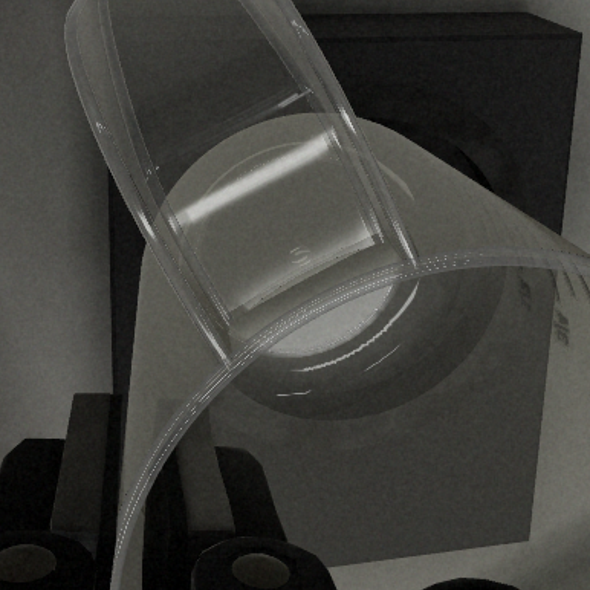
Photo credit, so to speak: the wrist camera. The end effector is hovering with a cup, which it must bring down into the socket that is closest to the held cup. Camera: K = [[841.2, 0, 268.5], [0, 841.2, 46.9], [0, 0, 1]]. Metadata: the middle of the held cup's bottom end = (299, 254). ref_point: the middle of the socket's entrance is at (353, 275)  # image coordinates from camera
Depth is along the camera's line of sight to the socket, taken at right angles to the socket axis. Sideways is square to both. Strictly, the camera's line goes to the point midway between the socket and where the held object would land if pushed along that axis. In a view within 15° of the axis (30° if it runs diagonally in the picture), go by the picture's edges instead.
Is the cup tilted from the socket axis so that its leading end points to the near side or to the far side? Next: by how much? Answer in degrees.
far side, 0.5°

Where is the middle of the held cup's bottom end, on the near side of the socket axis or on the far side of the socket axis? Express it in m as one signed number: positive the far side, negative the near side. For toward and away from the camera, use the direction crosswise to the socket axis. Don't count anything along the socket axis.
-0.0123

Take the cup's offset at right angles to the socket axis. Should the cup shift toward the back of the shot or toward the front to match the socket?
Toward the back

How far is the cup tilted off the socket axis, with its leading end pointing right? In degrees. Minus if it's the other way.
-0.6

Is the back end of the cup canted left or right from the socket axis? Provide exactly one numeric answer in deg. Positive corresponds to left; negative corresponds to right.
-0.6

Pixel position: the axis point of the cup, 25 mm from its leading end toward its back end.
(328, 313)

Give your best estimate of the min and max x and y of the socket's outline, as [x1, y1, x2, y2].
[189, 117, 507, 419]

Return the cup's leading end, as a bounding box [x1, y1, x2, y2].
[166, 127, 424, 373]

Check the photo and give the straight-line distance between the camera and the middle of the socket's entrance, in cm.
19.4 cm

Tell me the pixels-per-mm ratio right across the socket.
4.5

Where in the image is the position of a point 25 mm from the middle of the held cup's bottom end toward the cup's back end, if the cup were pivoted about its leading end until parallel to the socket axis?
(328, 315)

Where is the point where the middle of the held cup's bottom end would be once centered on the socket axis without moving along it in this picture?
(356, 280)

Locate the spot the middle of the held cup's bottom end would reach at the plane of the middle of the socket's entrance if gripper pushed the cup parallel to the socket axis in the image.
(297, 249)
